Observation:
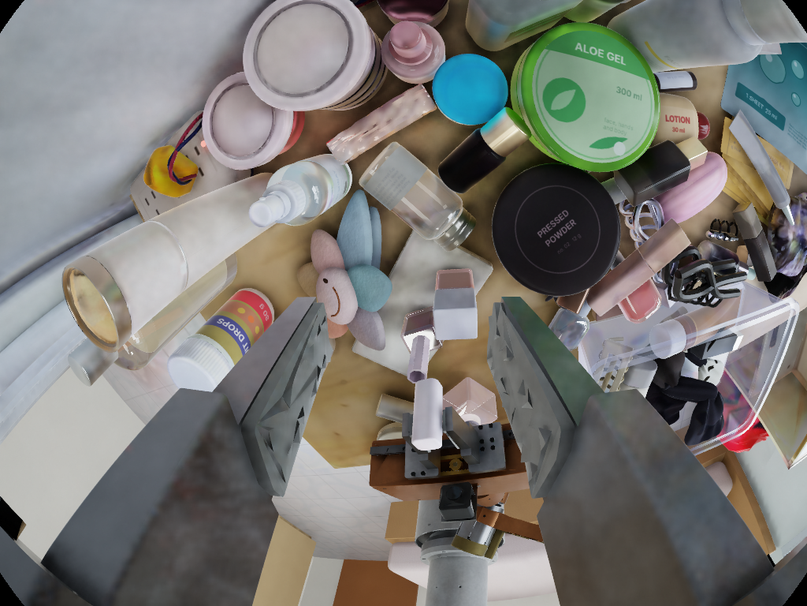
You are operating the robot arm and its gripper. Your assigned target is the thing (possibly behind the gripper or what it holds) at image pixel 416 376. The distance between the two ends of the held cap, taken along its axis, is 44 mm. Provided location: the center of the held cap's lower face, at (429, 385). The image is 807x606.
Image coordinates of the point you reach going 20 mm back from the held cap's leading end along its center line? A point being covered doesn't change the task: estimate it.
(428, 411)
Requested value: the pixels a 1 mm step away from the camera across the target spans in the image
1.1
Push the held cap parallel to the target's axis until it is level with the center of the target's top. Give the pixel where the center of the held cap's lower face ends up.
(429, 376)
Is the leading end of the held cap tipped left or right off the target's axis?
Left
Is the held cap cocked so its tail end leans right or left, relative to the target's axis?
Right
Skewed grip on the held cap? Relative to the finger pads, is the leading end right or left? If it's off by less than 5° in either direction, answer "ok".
ok
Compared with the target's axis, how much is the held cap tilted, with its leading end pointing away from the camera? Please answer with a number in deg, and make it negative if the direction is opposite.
-11
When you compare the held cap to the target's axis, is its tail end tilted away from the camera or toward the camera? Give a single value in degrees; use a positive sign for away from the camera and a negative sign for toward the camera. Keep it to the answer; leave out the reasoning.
11
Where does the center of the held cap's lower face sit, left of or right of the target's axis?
Right
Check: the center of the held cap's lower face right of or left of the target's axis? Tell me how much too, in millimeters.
8.9 mm right
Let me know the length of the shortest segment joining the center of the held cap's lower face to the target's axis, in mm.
9.0
